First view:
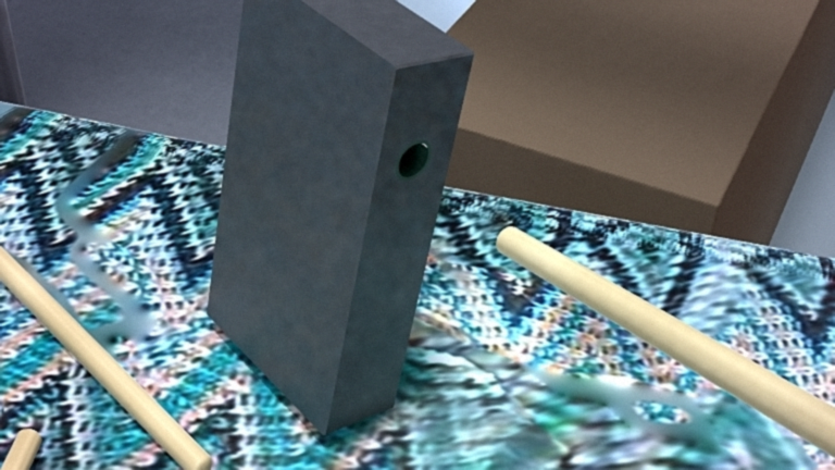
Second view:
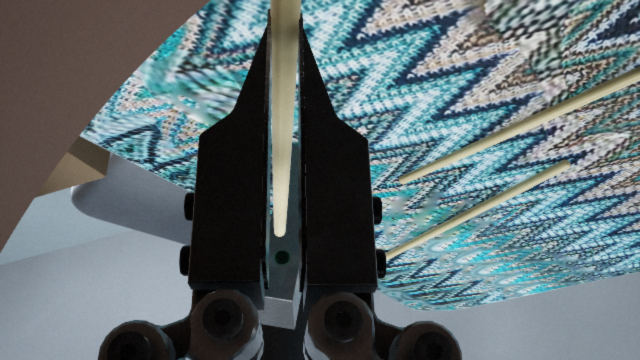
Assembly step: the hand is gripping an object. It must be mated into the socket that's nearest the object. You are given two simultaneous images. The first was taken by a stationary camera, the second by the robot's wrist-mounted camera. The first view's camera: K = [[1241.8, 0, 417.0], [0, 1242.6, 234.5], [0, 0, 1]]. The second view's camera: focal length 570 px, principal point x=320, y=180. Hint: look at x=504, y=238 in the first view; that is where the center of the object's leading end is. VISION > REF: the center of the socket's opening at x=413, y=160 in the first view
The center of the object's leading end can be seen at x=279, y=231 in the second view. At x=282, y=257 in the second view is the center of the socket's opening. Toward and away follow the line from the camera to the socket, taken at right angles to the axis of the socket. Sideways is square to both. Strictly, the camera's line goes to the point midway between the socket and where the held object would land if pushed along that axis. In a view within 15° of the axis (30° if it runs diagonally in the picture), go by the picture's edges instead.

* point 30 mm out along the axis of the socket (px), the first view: x=506, y=230
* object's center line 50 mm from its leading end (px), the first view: x=684, y=344
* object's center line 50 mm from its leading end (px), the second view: x=280, y=204
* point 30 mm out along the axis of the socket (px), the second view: x=279, y=235
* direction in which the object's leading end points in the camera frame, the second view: [-0.07, 0.33, 0.94]
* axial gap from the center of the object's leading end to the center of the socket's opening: 29.7 mm
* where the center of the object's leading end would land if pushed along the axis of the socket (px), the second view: x=282, y=254
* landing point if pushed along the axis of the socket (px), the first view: x=413, y=168

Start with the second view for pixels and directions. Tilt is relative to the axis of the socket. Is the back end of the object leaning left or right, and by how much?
Right, 2°

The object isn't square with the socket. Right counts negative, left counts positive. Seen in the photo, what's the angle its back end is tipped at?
-2°

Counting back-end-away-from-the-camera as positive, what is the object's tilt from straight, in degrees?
-12 degrees

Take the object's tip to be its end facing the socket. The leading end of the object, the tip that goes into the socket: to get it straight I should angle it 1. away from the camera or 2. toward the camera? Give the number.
2

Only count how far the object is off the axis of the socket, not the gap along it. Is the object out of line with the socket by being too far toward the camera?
No

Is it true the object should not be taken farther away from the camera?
Yes

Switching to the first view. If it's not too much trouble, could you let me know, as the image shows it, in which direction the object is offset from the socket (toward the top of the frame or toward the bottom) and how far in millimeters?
Toward the bottom of the frame, 1.3 mm

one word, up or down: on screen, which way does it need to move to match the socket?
up

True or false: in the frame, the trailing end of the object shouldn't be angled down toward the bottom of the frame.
False

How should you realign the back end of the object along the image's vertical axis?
Tilt it down
